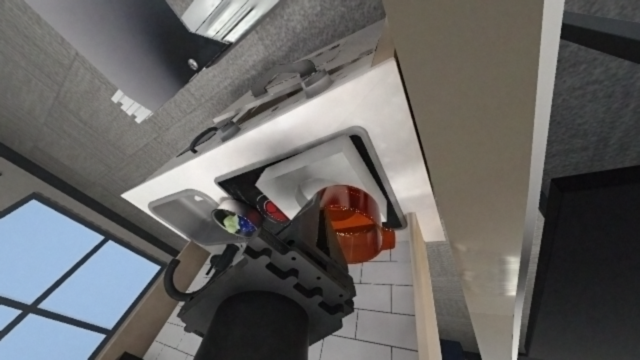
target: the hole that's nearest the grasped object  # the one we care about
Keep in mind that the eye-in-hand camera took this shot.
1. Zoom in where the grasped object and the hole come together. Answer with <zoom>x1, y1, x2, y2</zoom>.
<zoom>280, 110, 460, 290</zoom>
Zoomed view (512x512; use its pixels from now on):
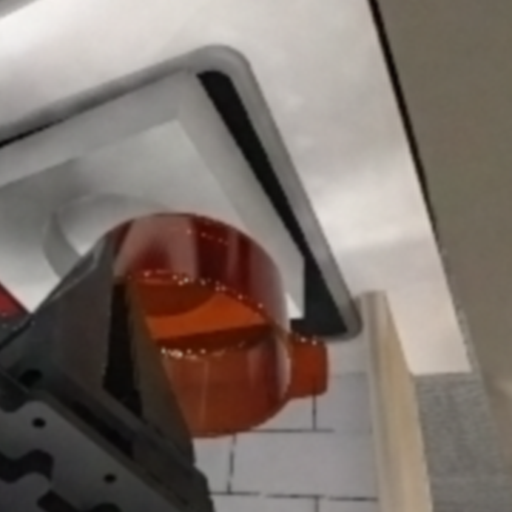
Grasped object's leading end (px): [181, 289]
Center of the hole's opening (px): [129, 261]
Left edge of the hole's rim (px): [41, 239]
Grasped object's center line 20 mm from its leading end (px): [175, 326]
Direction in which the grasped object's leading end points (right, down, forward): [0.20, -0.57, 0.79]
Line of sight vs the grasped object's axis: 44°
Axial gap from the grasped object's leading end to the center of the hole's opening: 2.01 cm
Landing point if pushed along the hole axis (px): [188, 251]
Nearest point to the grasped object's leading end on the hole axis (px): [119, 297]
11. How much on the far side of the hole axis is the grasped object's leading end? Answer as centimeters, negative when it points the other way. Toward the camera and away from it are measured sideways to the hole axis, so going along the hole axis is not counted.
-1.62
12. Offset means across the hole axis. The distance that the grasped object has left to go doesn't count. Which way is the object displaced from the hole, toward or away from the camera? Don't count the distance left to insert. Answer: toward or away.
toward
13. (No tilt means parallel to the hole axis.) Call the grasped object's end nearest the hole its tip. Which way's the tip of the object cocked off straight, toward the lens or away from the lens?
Away
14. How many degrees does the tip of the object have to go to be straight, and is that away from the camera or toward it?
8°, toward the camera
